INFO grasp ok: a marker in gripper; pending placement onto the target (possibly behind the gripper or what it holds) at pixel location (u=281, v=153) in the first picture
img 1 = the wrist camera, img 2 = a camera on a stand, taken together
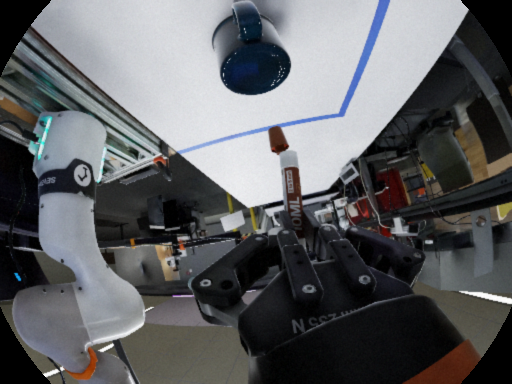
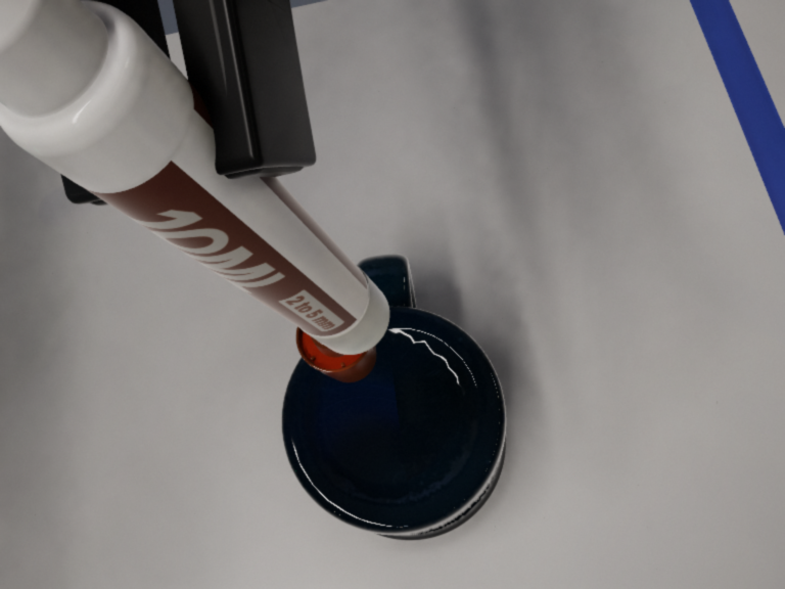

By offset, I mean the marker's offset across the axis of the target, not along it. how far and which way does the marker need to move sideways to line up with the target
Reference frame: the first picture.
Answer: 6 mm left

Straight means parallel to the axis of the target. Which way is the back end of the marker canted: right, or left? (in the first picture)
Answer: It's canted left.

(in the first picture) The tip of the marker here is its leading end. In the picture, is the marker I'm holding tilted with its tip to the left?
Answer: No

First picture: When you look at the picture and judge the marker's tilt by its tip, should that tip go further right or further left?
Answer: The tip should go further left.
